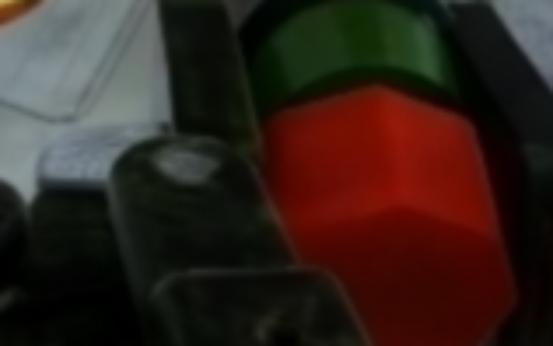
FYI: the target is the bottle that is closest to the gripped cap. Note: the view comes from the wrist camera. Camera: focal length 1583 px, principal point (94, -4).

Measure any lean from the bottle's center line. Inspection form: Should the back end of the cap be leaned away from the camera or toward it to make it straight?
The back end should be leaned 5° toward the camera.

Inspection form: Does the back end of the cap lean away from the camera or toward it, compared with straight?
The back end leans 5° away from the camera.

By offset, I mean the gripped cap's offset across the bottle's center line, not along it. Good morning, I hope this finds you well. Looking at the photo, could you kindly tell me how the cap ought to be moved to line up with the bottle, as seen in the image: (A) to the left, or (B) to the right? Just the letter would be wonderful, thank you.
B

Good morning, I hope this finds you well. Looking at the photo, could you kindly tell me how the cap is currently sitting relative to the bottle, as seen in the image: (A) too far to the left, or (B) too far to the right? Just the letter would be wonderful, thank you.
A
